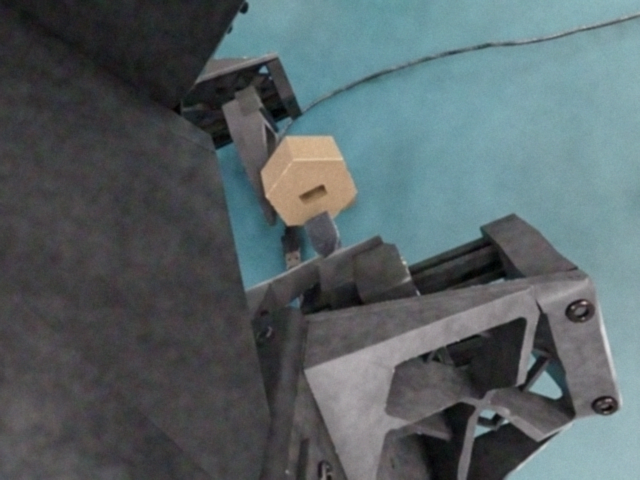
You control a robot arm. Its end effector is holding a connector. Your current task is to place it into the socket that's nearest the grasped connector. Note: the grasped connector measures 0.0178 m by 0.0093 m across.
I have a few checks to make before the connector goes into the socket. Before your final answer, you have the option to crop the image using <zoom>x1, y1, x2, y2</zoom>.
<zoom>260, 140, 380, 260</zoom>
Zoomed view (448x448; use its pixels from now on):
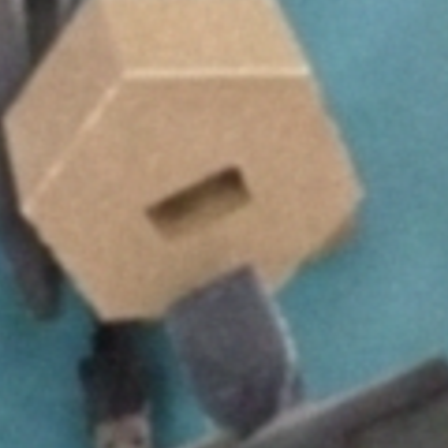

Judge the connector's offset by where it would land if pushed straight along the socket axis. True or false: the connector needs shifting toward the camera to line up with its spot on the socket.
True

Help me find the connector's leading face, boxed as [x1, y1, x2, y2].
[158, 258, 269, 332]

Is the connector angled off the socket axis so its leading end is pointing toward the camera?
Yes

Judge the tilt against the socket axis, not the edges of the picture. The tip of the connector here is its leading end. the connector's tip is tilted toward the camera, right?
yes

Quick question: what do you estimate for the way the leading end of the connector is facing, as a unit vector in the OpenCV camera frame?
[-0.29, -0.77, 0.57]

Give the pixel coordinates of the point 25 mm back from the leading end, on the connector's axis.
(259, 411)

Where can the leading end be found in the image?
(214, 296)

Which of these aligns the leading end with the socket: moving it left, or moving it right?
Right

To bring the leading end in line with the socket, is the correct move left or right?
Right

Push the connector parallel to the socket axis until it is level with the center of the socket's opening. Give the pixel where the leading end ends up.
(187, 216)

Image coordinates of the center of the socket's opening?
(199, 204)

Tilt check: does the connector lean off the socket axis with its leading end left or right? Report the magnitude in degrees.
Left, 2°

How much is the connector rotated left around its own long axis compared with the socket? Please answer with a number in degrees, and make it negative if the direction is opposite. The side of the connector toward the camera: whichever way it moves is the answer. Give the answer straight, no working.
2

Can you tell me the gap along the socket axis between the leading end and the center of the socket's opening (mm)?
22 mm

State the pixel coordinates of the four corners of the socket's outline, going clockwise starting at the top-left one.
(142, 208), (236, 162), (256, 201), (165, 245)

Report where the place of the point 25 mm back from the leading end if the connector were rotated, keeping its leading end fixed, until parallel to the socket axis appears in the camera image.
(251, 403)
